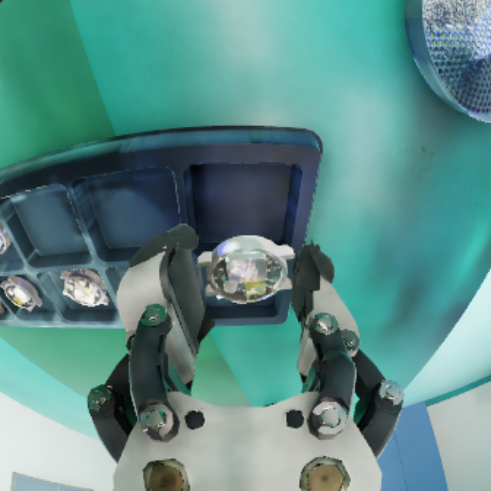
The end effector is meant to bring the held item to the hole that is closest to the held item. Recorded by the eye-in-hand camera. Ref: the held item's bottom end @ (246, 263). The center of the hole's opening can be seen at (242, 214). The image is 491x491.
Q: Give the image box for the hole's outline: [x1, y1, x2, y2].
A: [182, 164, 303, 257]
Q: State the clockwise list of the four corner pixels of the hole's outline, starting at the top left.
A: (182, 164), (303, 164), (288, 255), (193, 257)
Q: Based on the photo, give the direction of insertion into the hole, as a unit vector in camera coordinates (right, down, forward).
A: [-0.08, -0.75, 0.66]
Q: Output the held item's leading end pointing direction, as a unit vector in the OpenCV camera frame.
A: [-0.07, -0.76, 0.65]
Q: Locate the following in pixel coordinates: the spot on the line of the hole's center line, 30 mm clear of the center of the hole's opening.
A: (245, 246)
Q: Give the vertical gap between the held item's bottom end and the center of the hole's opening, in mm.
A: 37
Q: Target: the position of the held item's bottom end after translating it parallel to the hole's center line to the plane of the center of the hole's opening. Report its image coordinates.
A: (242, 221)
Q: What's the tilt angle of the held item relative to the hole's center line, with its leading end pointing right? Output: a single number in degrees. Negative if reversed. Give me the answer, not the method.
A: 0
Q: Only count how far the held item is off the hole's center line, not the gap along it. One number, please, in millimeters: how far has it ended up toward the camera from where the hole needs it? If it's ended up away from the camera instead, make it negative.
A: -5 mm
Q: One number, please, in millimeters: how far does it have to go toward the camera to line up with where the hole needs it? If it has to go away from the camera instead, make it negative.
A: +5 mm
